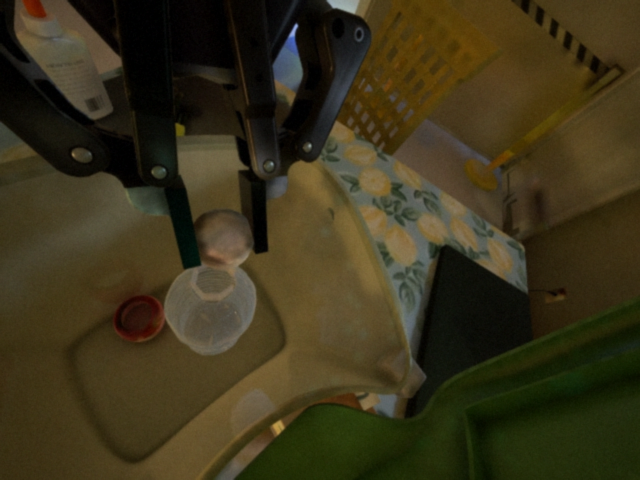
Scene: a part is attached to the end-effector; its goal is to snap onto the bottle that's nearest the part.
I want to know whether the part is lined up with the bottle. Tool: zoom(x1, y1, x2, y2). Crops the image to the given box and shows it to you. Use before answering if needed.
zoom(170, 210, 280, 320)
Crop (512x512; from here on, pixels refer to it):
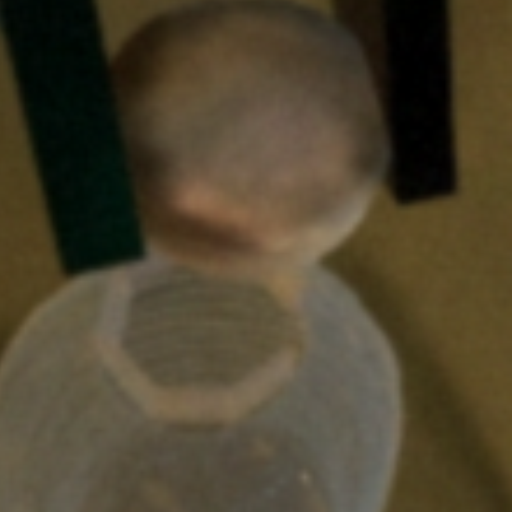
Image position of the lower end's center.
(245, 157)
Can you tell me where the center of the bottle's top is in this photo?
(205, 310)
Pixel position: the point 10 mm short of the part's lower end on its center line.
(250, 124)
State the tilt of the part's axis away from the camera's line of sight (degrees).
20°
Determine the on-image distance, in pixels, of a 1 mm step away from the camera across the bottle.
8.2
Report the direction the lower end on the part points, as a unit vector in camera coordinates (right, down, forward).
[-0.39, 0.35, 0.85]
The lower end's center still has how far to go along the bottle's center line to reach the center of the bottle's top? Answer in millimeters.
16.6 mm
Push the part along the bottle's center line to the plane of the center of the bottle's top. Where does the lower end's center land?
(242, 215)
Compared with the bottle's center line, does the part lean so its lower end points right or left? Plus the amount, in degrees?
Left, 2°
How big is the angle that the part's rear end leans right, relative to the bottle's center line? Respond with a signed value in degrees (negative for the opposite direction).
+2
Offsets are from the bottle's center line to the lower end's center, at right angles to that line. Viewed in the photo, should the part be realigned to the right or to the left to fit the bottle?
Left
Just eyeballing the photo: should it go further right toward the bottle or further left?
It should go further left.
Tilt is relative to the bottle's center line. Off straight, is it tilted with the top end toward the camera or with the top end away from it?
Top toward
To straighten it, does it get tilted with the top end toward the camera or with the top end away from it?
Top away
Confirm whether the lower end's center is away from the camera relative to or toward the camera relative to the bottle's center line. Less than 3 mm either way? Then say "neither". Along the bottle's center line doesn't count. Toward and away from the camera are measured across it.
Away
